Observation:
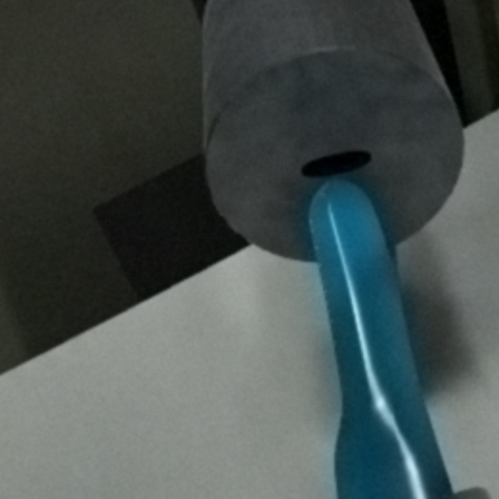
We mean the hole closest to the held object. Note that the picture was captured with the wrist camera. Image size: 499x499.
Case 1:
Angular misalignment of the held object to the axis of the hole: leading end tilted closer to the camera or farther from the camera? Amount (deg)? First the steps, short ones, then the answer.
Leading end at [333, 182]
50 mm back along its center line: [388, 426]
If it were straight, that would be at [374, 389]
The difference has a component of 44.7 px farther from the camera
At about 4.36 px/mm, that's 44.7 / 4.36 = 10.3 mm
Its rear end leans asin(10.3 / 50) = 12° that way, so its leading end points closer to the camera
So: 12° closer
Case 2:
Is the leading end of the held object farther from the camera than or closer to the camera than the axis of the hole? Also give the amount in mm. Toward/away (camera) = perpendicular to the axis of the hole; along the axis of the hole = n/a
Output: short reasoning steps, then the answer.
Leading end at [333, 182], hole at [336, 164]
Gap along the axis ≈ 2.8 mm
Pushed straight in, it lands at [332, 173]
Its miss has a component of 8.5 px farther from the camera
Scale that way ≈ 4.45 px/mm
Offset = 8.5 / 4.45 = 1.9 mm
So: 1.9 mm farther
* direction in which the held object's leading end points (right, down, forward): [-0.13, -0.67, 0.73]
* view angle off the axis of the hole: 36°
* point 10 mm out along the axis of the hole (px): [343, 197]
